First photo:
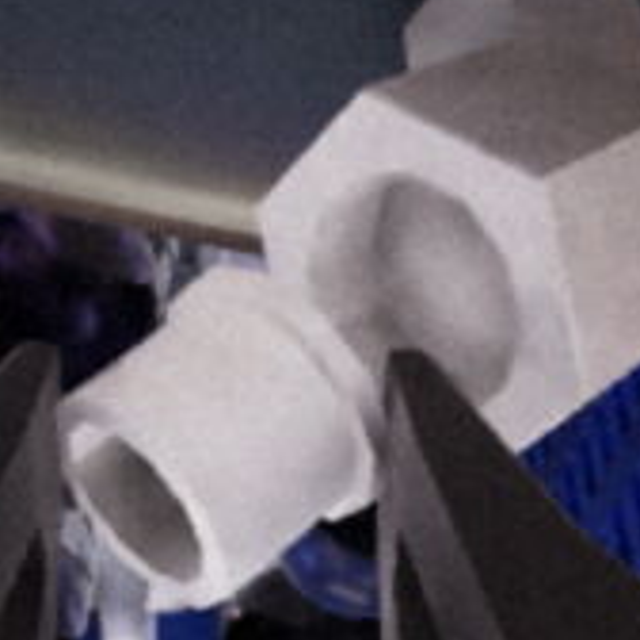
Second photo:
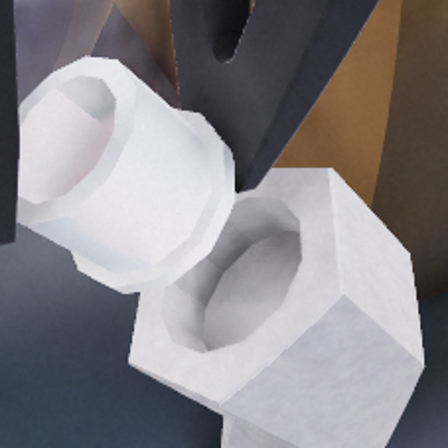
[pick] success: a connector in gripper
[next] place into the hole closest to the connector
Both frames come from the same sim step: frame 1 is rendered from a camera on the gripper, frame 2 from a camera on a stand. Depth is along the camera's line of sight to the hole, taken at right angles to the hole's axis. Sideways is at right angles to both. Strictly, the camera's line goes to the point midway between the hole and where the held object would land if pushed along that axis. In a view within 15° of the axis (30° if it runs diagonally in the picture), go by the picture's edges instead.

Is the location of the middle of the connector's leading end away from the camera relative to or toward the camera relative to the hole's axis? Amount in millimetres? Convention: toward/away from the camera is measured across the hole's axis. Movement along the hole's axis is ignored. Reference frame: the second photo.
Toward, 2 mm

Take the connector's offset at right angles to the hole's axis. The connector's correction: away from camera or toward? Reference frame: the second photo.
Away from the camera.

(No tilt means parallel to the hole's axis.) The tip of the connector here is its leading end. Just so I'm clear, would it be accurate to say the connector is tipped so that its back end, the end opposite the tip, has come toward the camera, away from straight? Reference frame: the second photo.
Yes

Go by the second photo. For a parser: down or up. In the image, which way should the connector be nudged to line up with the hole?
down

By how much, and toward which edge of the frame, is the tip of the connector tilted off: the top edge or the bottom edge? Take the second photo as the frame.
3° toward the top edge
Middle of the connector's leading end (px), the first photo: (285, 387)
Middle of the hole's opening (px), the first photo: (408, 299)
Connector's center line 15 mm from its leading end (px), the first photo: (155, 489)
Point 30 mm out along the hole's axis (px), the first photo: (175, 415)
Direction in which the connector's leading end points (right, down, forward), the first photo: [0.70, -0.38, 0.61]
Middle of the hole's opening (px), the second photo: (227, 271)
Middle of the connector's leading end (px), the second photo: (151, 201)
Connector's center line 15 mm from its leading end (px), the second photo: (72, 146)
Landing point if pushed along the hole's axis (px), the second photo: (238, 269)
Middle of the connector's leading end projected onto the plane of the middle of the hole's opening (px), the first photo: (417, 319)
